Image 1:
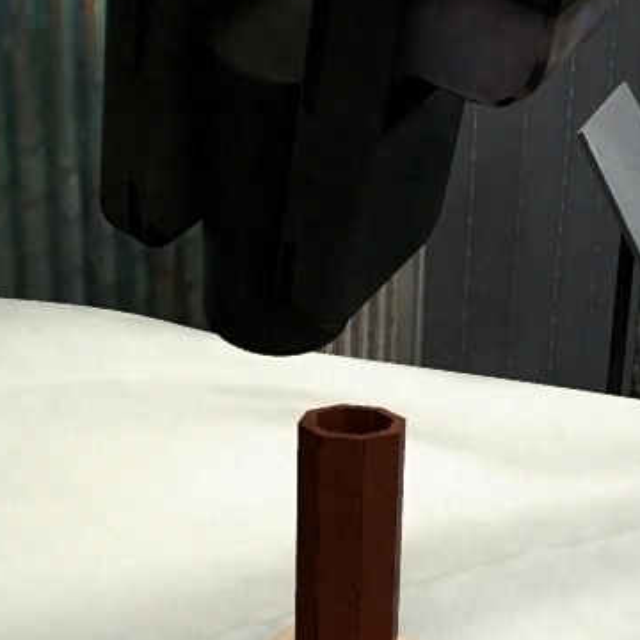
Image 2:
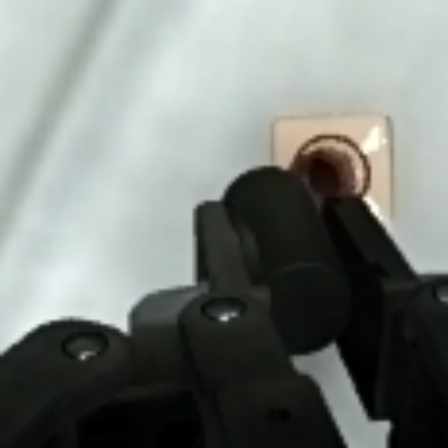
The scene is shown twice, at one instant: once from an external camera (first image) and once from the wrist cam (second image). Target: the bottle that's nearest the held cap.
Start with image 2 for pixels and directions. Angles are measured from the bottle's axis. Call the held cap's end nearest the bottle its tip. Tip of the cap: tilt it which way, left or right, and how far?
17° to the right
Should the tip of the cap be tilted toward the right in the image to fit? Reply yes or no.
yes
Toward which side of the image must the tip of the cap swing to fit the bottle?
Right
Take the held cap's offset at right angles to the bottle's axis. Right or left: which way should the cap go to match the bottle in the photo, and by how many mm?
Right, 8 mm
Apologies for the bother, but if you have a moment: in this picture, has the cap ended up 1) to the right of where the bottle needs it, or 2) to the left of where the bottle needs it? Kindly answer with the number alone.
2
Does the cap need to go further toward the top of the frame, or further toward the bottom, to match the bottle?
Further toward the top
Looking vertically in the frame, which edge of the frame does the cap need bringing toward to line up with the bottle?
The top edge
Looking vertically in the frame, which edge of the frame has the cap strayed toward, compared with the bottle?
The bottom edge
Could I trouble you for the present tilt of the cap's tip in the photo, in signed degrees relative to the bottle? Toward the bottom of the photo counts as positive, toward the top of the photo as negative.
-23°
